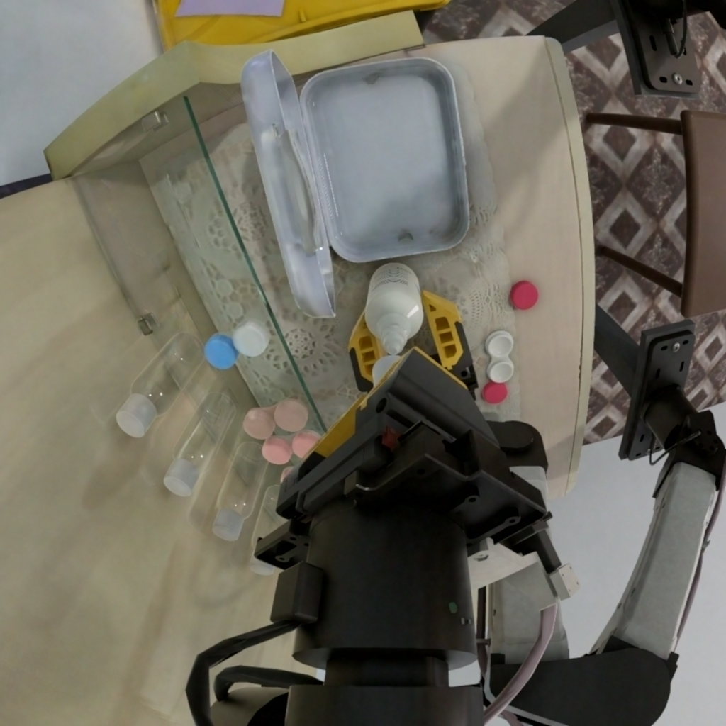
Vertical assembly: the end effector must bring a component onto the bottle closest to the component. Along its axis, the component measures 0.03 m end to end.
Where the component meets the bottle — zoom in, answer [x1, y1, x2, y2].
[350, 330, 450, 430]
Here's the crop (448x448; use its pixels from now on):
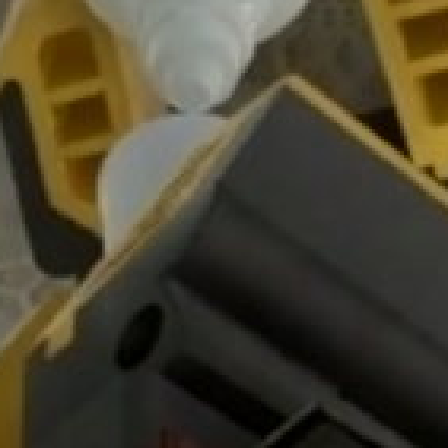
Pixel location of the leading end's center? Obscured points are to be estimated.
(191, 188)
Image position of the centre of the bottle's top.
(193, 96)
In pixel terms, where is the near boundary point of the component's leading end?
(190, 110)
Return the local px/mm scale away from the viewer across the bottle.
5.9
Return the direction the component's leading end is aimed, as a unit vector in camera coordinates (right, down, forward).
[0.05, -0.55, 0.83]
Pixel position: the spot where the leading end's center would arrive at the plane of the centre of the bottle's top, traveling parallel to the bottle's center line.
(191, 111)
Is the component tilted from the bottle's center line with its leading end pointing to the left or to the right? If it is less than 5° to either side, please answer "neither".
neither
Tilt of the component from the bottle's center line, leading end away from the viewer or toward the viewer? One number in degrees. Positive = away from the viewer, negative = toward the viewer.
0
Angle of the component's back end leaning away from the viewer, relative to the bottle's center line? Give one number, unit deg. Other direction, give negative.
0
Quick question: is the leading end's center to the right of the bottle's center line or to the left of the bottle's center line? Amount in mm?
Left, 0.4 mm
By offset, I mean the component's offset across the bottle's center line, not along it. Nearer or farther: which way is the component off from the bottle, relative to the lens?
Farther
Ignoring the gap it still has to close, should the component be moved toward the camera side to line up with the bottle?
Yes
